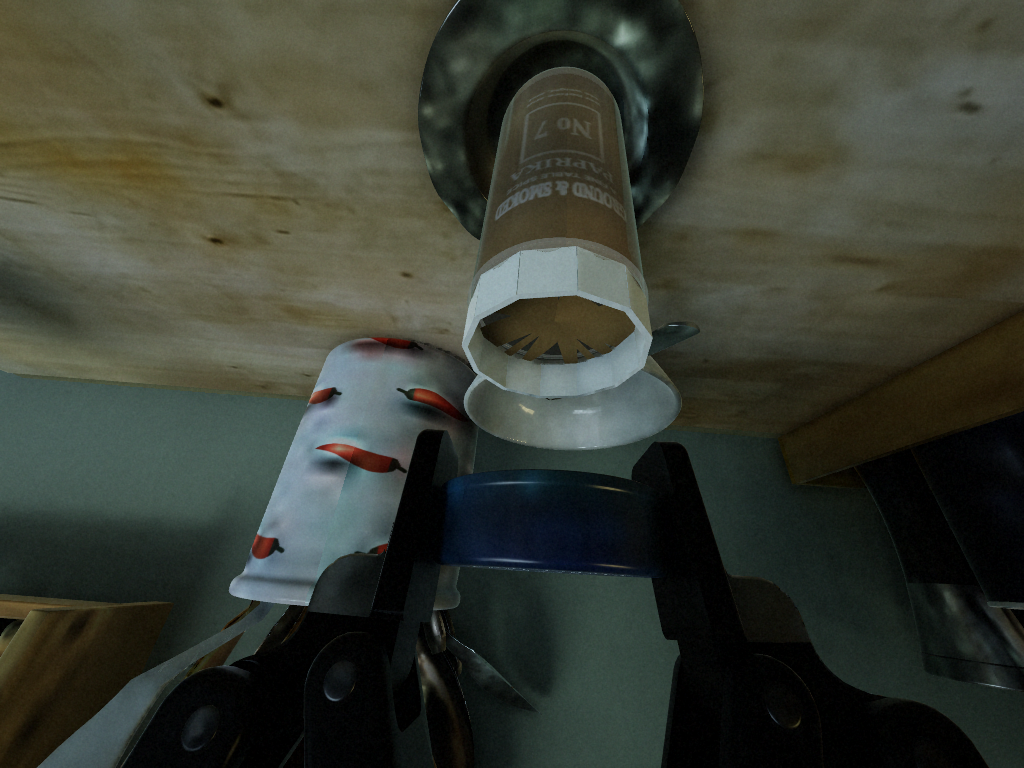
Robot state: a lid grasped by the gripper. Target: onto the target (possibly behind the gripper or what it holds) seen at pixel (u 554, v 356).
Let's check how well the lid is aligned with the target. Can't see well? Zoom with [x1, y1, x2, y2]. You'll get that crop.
[330, 170, 810, 650]
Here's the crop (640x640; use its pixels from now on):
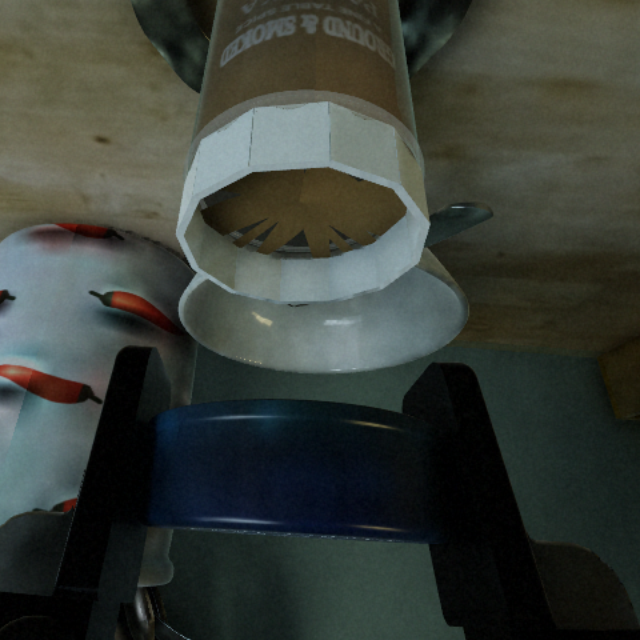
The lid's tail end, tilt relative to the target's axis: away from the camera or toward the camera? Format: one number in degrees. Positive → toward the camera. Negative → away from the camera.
-1
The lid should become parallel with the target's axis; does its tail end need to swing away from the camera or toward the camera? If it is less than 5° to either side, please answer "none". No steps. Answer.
none
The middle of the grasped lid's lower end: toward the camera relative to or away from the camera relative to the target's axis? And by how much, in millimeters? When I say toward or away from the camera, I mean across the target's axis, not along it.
Away, 16.8 mm
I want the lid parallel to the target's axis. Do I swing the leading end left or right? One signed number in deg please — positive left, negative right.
-1
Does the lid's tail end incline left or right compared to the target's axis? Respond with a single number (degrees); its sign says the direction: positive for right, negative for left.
1
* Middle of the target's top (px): (298, 248)
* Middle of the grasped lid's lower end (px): (288, 436)
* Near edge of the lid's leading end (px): (288, 398)
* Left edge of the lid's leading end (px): (152, 431)
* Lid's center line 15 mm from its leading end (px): (288, 527)
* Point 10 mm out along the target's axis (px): (298, 296)
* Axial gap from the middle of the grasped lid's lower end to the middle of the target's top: 30.5 mm
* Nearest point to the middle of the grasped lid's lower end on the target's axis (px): (296, 413)
